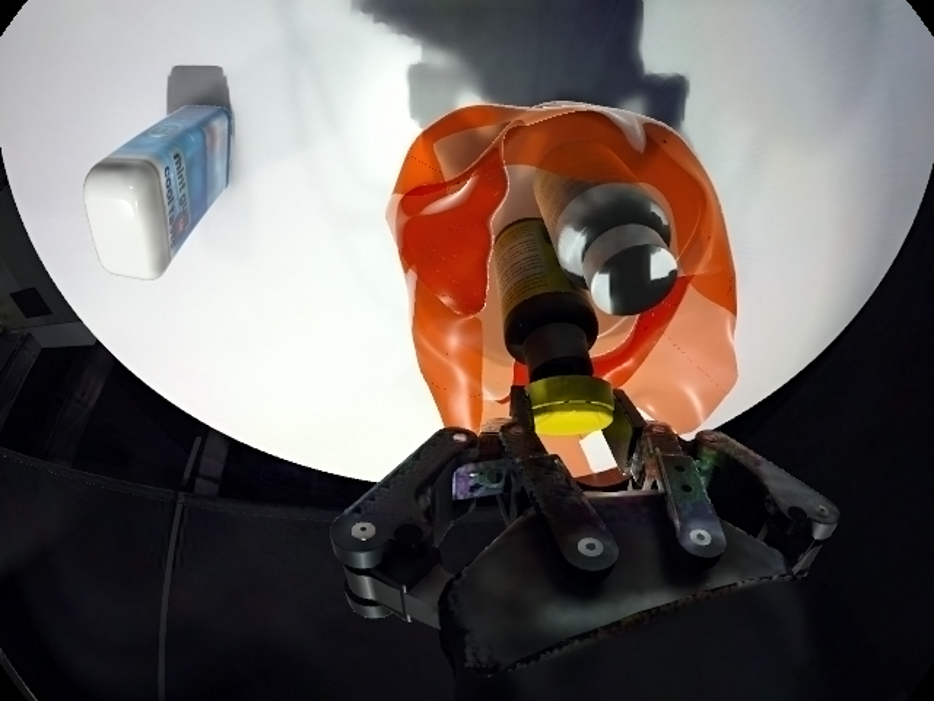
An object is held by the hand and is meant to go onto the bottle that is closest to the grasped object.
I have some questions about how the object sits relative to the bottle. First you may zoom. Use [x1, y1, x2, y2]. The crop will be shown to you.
[500, 310, 650, 460]
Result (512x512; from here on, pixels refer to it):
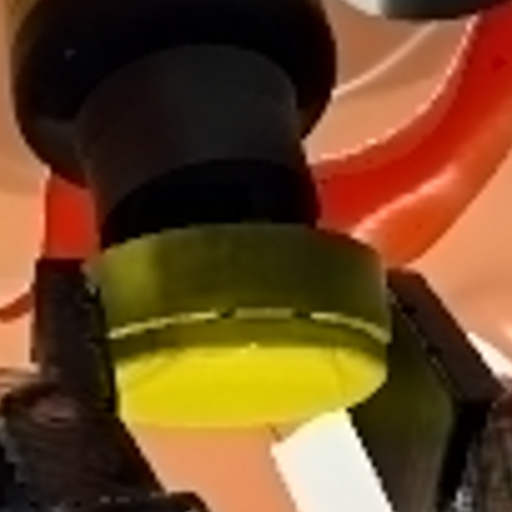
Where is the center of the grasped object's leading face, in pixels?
(229, 280)
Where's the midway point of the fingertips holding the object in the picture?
(221, 333)
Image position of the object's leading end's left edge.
(75, 291)
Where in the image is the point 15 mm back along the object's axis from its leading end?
(233, 394)
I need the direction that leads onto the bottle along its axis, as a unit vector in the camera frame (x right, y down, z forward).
[-0.03, -0.76, 0.64]
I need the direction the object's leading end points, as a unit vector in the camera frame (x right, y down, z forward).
[0.05, -0.90, 0.43]
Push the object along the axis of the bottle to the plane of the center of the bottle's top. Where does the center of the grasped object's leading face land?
(210, 196)
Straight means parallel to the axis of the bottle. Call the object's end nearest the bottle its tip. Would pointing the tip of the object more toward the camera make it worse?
Yes
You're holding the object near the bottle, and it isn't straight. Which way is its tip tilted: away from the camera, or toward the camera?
toward
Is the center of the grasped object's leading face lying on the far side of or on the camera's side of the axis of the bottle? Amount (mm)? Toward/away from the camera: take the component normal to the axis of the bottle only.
camera's side, 7.8 mm
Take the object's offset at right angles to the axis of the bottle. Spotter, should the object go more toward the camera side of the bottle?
No
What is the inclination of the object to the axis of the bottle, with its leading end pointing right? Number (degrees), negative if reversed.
9.0
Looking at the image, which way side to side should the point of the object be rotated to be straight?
Left
